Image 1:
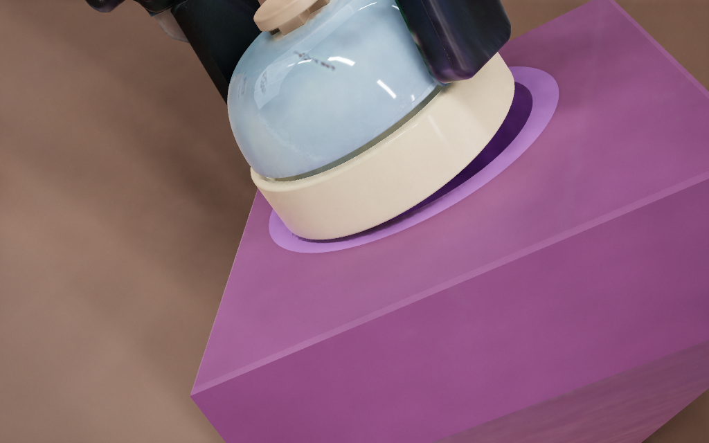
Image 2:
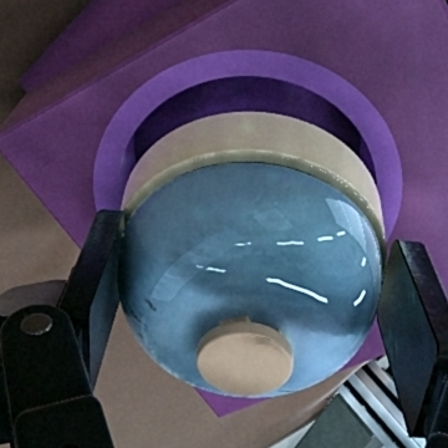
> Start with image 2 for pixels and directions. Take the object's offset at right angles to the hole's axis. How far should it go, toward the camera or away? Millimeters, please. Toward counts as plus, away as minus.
+4.4 mm
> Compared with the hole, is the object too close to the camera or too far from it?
Too far
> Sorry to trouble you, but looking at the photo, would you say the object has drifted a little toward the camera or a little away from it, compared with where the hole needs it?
away
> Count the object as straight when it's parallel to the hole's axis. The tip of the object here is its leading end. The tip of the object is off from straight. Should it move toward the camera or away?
away
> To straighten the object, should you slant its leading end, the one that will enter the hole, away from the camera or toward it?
away
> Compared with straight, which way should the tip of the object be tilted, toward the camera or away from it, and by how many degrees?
Away from the camera, 7°
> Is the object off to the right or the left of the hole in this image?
The right
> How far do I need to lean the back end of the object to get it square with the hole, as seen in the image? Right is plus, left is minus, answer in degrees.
2°
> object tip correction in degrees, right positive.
-2
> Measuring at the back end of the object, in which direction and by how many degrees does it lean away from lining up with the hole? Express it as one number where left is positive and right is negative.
+2°
